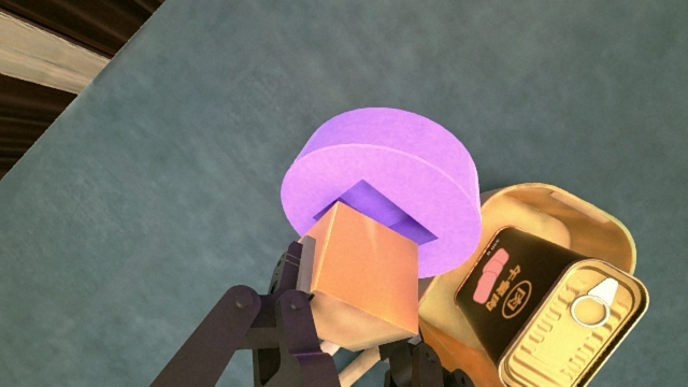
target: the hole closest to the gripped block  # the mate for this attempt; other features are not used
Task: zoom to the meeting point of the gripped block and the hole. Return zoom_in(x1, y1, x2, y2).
zoom_in(240, 160, 460, 380)
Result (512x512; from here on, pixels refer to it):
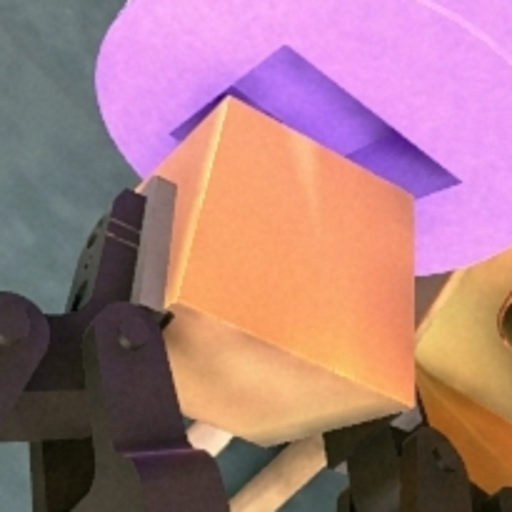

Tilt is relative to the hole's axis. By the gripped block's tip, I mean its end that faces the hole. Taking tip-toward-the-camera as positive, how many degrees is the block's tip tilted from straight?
-2 degrees

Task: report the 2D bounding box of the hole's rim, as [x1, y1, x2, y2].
[168, 42, 462, 238]

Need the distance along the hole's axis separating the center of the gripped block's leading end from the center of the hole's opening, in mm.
11.3 mm

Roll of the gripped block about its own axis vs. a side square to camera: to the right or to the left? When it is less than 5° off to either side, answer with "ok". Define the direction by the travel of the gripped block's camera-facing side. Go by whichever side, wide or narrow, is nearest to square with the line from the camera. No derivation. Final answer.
right

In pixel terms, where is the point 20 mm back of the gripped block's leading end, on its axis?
(256, 263)

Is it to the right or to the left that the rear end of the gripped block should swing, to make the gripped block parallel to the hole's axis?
left

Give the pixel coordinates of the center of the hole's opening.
(305, 156)

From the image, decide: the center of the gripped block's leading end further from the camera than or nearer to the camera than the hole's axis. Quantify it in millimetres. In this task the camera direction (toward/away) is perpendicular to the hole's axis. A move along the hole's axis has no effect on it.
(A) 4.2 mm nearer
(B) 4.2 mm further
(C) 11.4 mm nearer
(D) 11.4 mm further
B

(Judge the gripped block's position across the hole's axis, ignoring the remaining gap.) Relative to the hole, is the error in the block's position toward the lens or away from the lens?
Away from the lens

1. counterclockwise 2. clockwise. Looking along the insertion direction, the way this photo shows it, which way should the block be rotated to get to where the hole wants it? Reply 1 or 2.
2

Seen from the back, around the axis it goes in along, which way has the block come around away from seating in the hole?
Counterclockwise

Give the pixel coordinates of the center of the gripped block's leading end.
(266, 192)

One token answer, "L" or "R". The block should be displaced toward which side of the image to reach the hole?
R

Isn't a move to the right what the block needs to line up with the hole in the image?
Yes

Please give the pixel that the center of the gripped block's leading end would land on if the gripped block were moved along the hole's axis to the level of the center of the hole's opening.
(277, 157)
